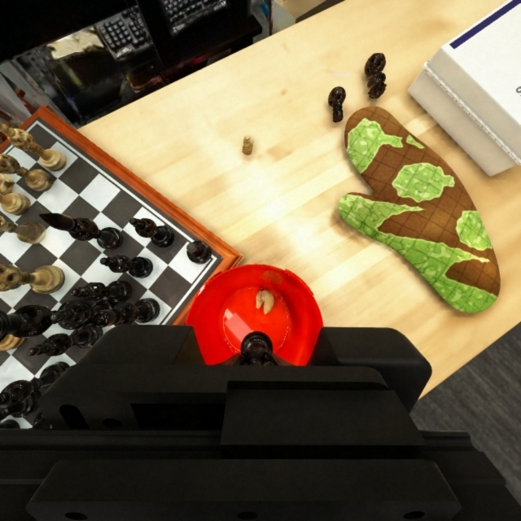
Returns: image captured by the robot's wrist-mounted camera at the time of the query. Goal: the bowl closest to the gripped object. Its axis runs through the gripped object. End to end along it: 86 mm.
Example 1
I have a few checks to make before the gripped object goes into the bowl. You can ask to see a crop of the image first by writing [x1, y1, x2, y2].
[90, 220, 380, 510]
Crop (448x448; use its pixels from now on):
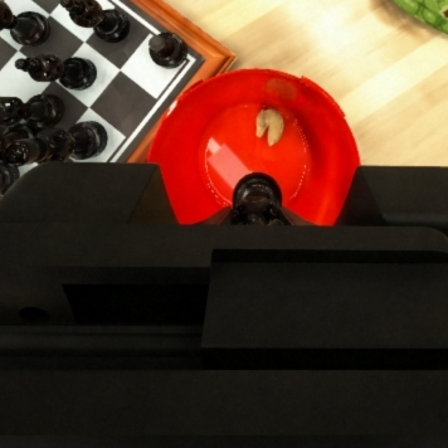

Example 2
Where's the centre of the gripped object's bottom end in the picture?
[257, 198]

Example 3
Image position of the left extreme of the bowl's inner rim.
[146, 176]

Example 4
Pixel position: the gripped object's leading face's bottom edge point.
[257, 225]

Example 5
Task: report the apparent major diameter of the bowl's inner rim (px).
223

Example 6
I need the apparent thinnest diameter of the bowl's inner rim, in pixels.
211

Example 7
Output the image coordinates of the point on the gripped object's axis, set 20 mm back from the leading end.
[257, 208]

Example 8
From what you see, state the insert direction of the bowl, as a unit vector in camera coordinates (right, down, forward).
[-0.03, 0.15, 0.99]

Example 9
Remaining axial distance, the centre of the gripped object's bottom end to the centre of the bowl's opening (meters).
Hard to tell when looking along the axis: roughly 0.000 to 0.011 m. A look from the side would help.

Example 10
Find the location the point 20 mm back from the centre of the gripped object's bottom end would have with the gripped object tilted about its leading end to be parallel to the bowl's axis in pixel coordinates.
[257, 208]

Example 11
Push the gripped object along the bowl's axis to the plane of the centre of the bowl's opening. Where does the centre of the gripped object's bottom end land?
[257, 196]

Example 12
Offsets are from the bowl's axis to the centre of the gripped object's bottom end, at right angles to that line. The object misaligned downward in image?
Yes

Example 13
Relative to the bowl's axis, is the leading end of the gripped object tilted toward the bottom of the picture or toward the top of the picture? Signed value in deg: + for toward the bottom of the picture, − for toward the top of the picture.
+1

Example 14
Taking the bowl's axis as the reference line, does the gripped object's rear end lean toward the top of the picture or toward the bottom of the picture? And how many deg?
1° up
